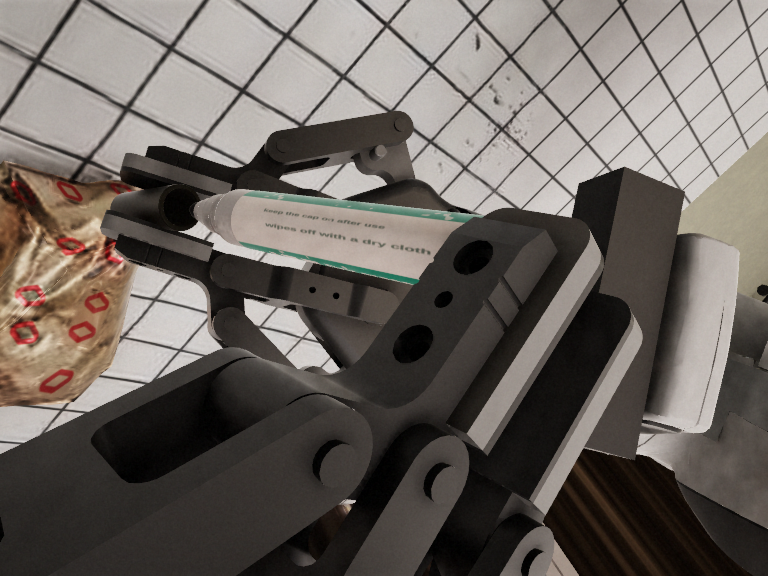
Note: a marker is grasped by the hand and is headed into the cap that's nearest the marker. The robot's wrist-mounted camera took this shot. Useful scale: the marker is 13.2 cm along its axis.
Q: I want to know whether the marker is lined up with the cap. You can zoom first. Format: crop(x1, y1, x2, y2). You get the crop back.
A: crop(110, 160, 300, 350)
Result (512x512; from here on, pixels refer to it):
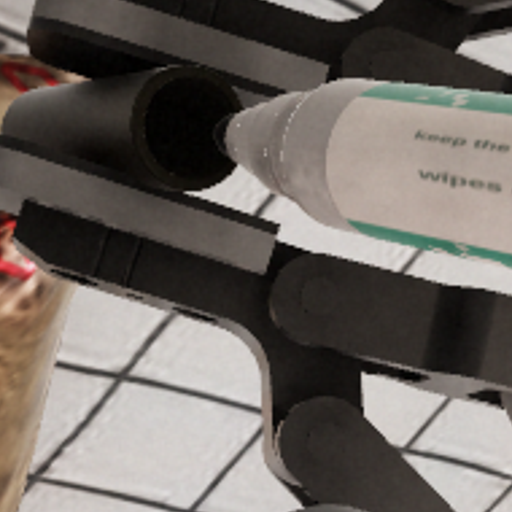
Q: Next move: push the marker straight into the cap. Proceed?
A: No. Swing the marker's rear end 6.0 degrees toward the top of the picture, pivoting on its leading end. Shift the marker 9.0 mm to the far side. Then guide it straight in.
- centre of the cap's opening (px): (192,128)
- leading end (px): (217,132)
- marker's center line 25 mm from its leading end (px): (332,151)
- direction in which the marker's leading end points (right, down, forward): [-0.68, -0.16, 0.71]
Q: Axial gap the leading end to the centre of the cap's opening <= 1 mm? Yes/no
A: no
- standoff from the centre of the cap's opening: 22.8 mm
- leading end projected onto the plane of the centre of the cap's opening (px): (126,137)
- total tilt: 6.1 degrees
